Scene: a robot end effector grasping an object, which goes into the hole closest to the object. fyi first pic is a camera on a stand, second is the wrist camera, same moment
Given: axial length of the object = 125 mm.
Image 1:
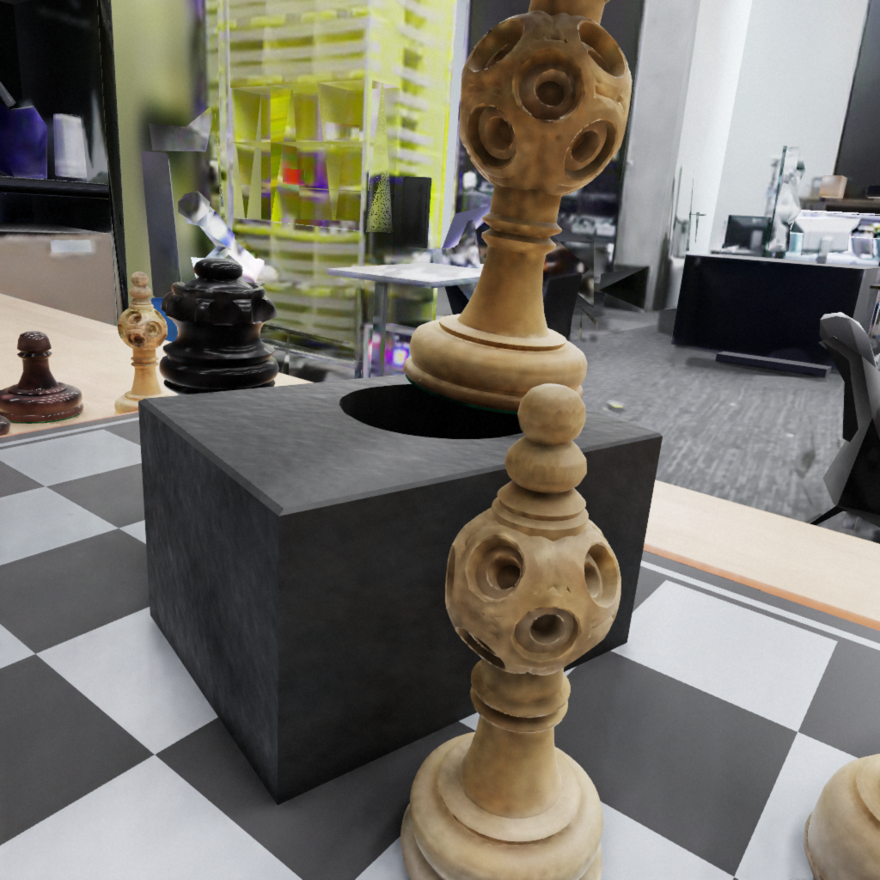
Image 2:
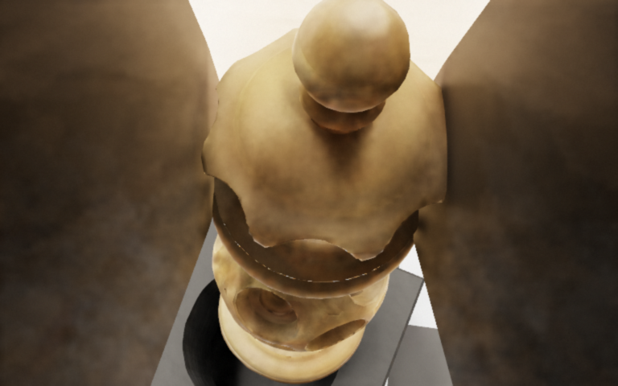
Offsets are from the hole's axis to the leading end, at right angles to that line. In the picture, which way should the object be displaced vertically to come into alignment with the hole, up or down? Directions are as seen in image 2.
Down
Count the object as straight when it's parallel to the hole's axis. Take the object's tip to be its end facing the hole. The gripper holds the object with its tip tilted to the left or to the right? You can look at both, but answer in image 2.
The tip is tilted to the left.
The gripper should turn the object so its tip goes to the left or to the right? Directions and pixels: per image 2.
So the tip goes to the right.
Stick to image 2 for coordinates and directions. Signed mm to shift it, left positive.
7.8 mm
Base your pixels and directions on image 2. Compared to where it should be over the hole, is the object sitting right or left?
right
